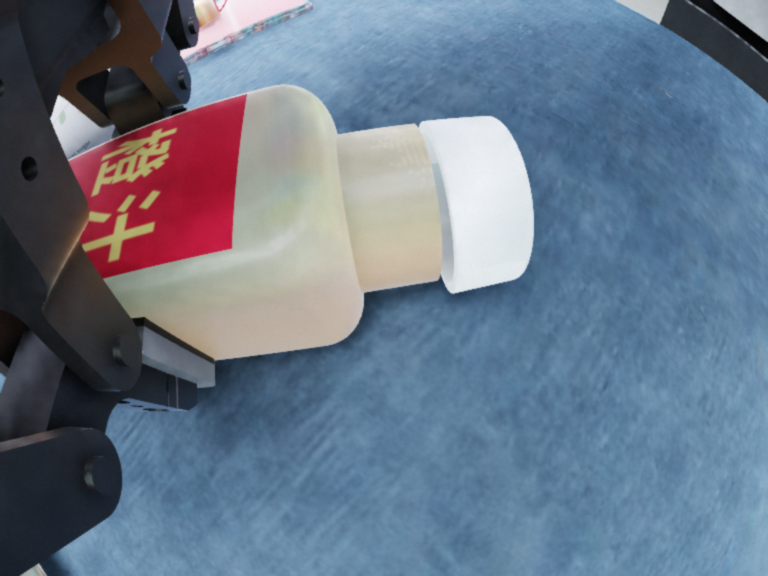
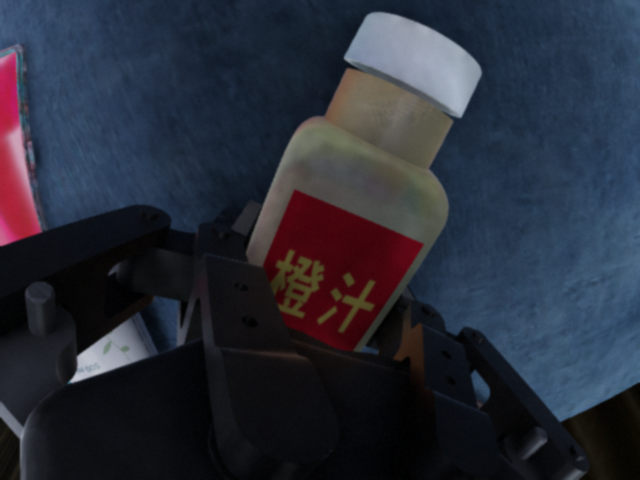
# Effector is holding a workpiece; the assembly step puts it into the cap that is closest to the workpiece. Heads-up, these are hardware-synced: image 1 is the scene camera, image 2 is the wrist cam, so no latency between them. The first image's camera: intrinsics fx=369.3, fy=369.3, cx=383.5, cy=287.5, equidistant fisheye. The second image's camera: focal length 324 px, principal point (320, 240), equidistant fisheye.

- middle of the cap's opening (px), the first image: (435, 207)
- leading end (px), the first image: (423, 202)
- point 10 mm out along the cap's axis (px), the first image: (391, 215)
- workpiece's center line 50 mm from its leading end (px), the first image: (209, 241)
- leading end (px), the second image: (400, 94)
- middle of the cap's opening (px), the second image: (402, 86)
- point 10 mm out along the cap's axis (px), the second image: (388, 115)
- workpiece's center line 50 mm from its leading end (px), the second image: (330, 234)
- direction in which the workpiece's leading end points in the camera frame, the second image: [0.40, -0.82, -0.41]
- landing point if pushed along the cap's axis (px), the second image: (404, 86)
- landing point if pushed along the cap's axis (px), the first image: (435, 200)
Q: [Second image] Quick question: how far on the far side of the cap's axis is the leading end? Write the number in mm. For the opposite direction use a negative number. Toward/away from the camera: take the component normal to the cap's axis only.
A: -2.6
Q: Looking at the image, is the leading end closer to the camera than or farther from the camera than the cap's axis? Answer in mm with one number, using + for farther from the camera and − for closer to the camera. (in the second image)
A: -2.6
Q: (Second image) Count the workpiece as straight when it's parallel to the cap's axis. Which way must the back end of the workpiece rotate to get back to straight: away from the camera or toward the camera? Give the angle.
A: Away from the camera, 3°
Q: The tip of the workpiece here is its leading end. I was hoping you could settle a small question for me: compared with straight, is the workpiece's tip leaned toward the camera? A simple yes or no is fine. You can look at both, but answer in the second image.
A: No
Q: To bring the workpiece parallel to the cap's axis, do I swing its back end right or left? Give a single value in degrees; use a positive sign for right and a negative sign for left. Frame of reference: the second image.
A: -1
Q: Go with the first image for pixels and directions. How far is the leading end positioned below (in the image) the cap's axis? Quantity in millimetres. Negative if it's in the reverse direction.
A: -1.6
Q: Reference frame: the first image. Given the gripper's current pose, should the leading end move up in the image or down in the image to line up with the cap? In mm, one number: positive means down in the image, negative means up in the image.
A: 1.6
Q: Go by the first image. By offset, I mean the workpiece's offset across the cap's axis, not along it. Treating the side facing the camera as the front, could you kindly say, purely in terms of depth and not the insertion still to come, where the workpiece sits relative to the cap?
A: In front of it
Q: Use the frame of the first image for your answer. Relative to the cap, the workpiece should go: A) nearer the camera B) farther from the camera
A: B
